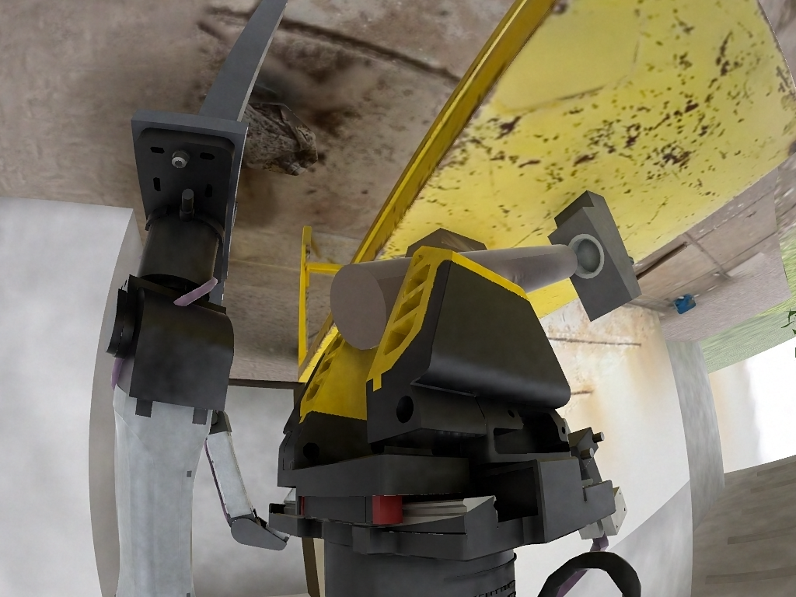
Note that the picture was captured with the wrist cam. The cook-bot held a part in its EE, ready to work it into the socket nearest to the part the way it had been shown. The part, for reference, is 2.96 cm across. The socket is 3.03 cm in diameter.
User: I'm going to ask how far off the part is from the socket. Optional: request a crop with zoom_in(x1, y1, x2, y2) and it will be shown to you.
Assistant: zoom_in(460, 160, 640, 340)
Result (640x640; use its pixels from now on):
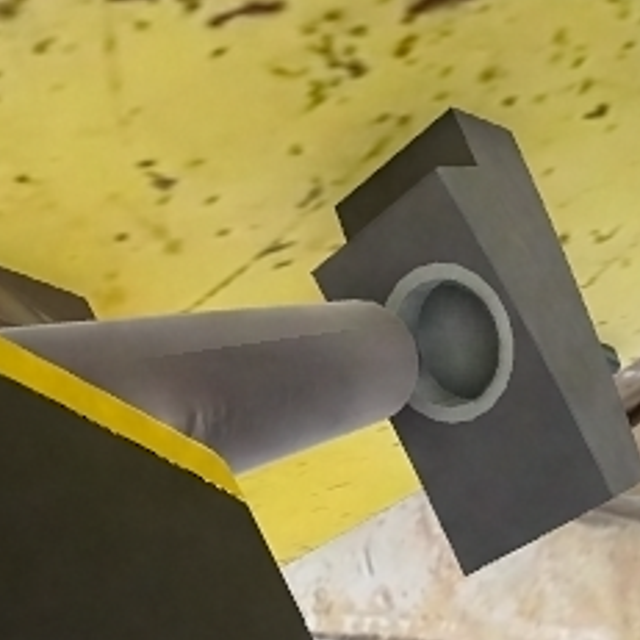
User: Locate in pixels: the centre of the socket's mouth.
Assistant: (444, 343)
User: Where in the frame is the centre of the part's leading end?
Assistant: (360, 362)
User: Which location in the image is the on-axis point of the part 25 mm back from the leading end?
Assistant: (327, 369)
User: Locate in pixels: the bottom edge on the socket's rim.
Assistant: (459, 407)
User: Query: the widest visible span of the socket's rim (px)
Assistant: 130
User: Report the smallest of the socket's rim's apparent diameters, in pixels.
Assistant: 106
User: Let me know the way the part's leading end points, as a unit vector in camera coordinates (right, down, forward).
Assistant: [0.69, -0.15, 0.71]
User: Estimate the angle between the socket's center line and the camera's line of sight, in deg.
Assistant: 31
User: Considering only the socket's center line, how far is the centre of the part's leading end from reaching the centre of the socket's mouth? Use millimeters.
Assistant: 9 mm
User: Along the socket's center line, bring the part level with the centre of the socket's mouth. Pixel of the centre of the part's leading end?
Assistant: (379, 358)
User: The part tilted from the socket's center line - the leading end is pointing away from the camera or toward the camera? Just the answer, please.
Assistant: Away
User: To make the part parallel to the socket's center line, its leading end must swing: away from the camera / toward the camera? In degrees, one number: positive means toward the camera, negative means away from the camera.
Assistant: 17
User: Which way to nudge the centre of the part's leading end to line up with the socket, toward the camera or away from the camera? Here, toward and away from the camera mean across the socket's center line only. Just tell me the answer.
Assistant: Toward
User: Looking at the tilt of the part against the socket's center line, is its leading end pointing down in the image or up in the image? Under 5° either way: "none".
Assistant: none
